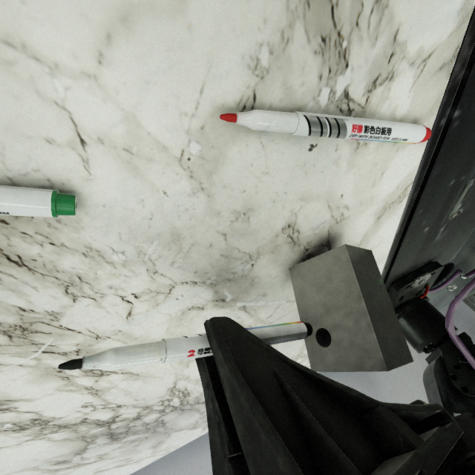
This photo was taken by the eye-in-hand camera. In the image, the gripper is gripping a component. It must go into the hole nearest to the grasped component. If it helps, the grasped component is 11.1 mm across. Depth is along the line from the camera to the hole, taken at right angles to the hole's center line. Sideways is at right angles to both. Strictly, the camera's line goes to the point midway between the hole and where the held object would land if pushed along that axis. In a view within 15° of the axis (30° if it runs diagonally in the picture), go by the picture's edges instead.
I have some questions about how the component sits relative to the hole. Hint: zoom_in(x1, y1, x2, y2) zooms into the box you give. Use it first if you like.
zoom_in(260, 280, 360, 380)
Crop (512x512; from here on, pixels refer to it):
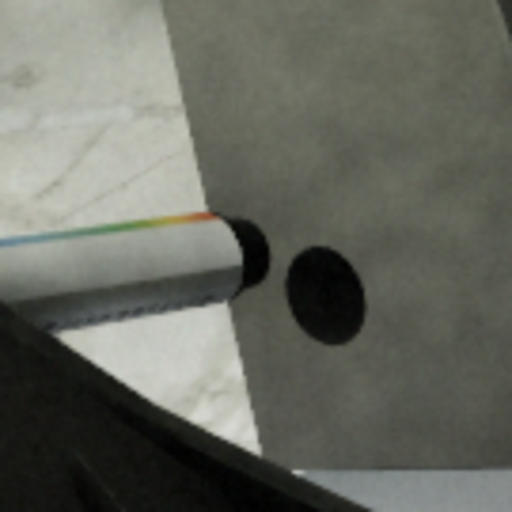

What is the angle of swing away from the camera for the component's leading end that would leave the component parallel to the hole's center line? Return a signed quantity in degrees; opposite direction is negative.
0

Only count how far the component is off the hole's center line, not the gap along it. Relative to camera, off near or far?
Near
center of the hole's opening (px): (324, 295)
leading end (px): (244, 251)
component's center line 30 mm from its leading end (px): (85, 275)
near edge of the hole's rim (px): (364, 291)
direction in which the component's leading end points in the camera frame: [0.80, 0.13, 0.59]
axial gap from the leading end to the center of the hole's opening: 19.2 mm
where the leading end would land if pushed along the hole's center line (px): (331, 242)
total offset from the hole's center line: 7.5 mm
